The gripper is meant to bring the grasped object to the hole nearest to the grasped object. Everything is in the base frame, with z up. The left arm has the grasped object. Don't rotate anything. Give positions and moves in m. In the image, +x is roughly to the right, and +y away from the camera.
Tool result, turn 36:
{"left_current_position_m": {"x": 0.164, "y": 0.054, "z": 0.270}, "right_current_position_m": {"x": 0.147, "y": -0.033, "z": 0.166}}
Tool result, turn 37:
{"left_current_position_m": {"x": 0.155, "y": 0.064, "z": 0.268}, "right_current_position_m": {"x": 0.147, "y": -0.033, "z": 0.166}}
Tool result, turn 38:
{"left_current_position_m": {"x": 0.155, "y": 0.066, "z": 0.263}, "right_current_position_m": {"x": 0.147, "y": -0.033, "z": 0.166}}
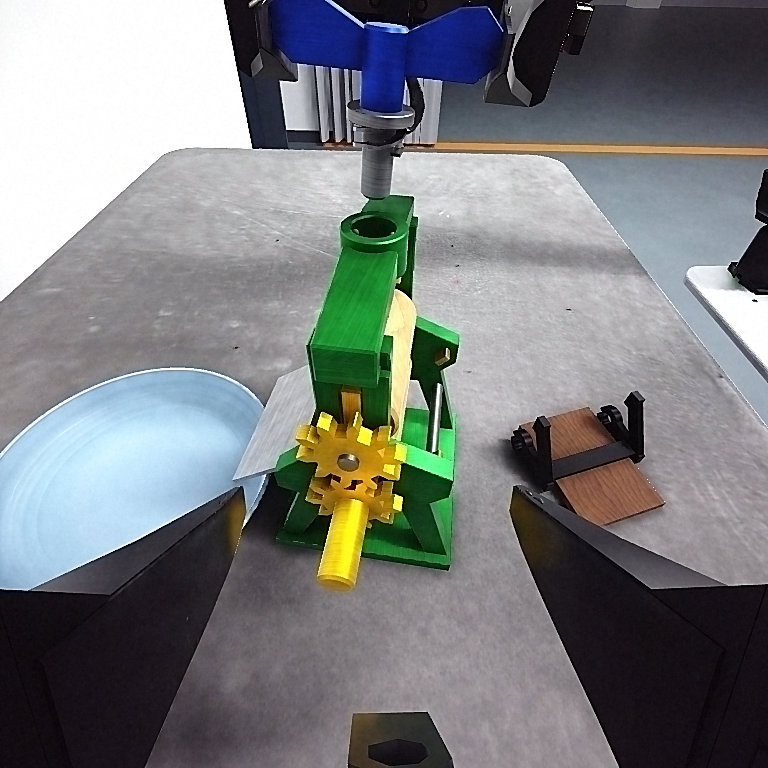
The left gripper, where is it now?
{"x": 0.155, "y": 0.066, "z": 0.263}
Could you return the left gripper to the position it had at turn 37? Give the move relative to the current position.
{"x": 0.000, "y": -0.002, "z": 0.005}
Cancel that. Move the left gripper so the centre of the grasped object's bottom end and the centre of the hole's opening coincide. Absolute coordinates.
{"x": 0.155, "y": 0.069, "z": 0.249}
